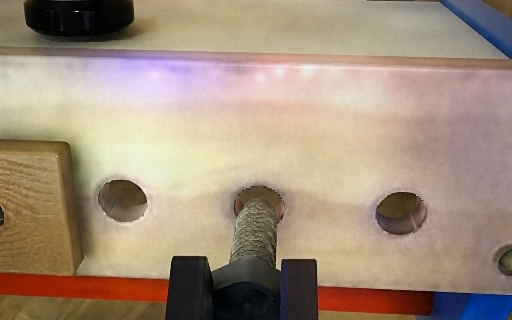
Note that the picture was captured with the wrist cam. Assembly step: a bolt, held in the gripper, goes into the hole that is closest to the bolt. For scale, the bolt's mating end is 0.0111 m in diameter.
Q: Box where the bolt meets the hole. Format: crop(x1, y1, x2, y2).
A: crop(180, 160, 340, 320)
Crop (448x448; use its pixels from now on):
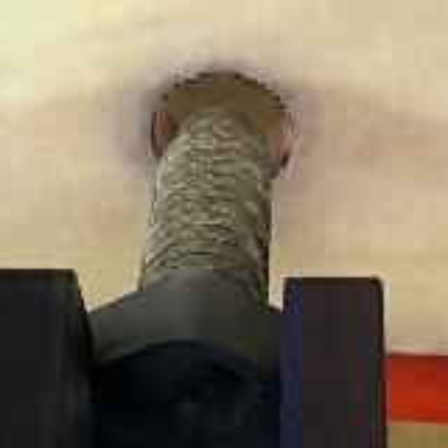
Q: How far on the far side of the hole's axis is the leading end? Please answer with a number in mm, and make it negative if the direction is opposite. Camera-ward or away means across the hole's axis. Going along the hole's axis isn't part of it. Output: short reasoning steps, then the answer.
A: Leading end at [218, 139], hole at [221, 135]
Gap along the axis ≈ 1.8 mm
Pushed straight in, it lands at [219, 131]
Its miss has a component of 3.5 px towards the camera
Scale that way ≈ 8.5 px/mm
Offset = 3.5 / 8.5 = 0.4 mm
So: -0.4
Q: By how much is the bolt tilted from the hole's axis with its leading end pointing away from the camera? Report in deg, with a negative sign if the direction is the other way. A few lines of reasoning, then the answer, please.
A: If it were straight, the bolt would be seen about 29° from end-on
It's seen about 27° from end-on
Its back end leans 29 - 27 = 2° towards the camera, so its leading end points away from the camera
So: 2
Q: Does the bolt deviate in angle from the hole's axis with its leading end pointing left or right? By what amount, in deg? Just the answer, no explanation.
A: 1 degree left
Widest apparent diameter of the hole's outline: 137 px
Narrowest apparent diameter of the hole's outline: 120 px
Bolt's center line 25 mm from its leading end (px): [206, 265]
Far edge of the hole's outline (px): [214, 194]
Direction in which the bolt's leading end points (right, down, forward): [0.05, -0.37, 0.93]
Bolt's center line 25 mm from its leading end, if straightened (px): [202, 274]
